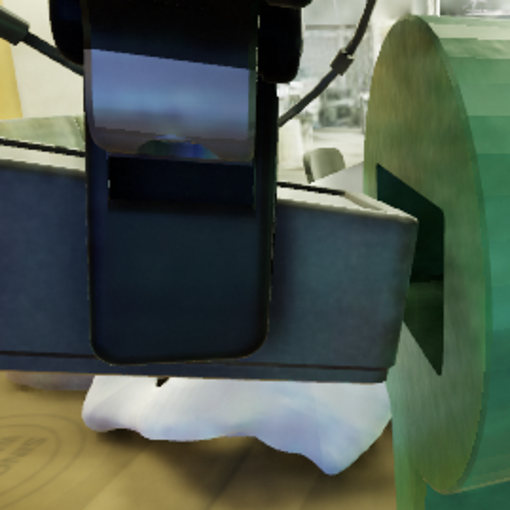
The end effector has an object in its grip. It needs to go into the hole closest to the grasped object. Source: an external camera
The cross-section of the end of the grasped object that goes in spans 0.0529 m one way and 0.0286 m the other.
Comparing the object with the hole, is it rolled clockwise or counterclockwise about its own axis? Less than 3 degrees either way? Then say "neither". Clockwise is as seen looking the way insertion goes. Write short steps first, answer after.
Across its leading end, its midline runs from x=367, y=338 to x=388, y=203
Matched to the hole, that would run from x=365, y=335 to x=390, y=204
So it's rolled about 6° counterclockwise
Answer: counterclockwise
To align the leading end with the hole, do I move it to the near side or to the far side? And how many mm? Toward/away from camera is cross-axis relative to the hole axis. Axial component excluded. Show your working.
Leading end at x=377, y=271, hole at x=404, y=254
Gap along the axis ≈ 7.2 mm
Pushed straight in, it lands at x=412, y=268
Its miss has a component of 7.3 px to the near side
Scale that way ≈ 1.13 px/mm
Offset = 7.3 / 1.13 = 6.5 mm
Answer: far side, 6.5 mm
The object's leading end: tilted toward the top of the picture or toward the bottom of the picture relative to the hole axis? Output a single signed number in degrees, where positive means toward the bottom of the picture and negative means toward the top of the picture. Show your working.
Leading end at x=377, y=271
50 mm back along its center line: x=87, y=240
If it were straight, that would be at x=88, y=298
The difference has a component of 57.2 px toward the top of the picture
At about 5.88 px/mm, that's 57.2 / 5.88 = 9.7 mm
Its rear end leans asin(9.7 / 50) = 11° that way, so its leading end points toward the bottom of the picture
Answer: 11
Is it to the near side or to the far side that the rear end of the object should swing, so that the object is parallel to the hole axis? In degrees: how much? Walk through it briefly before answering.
If it were straight, the object would be seen about 79° from end-on
It's seen about 77° from end-on
Its rear end leans 79 - 77 = 2° to the near side, so its leading end points to the far side
Answer: far side, 2 degrees
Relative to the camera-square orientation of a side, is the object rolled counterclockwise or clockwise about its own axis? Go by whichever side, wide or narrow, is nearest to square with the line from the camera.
clockwise
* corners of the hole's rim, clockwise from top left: x=375, y=162, x=445, y=211, x=443, y=383, x=378, y=282
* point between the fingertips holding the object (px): x=197, y=326
